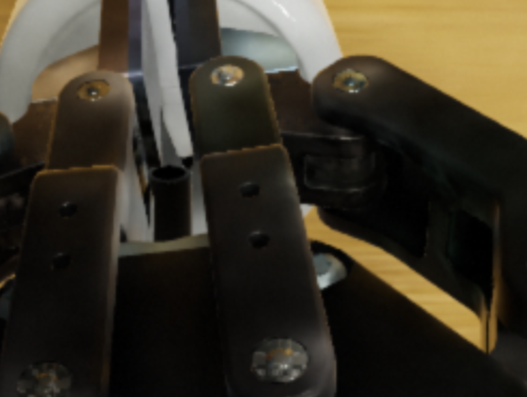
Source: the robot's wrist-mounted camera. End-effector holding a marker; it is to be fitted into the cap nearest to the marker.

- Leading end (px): [188, 169]
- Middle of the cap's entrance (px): [168, 172]
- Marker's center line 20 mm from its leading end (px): [175, 83]
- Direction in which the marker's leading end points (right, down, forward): [0.14, 0.93, 0.35]
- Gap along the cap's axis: 3.9 mm
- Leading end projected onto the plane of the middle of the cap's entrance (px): [189, 186]

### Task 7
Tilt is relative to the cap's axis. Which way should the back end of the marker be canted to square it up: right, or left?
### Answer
It should be canted right.

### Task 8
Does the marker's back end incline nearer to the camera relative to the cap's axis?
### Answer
Yes

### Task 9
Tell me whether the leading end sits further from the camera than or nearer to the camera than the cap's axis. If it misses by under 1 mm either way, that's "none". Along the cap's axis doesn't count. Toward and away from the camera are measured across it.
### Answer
Nearer

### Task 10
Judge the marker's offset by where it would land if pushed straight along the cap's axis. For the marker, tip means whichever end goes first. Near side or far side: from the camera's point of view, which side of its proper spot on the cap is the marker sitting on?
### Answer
Near side
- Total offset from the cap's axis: 8.5 mm
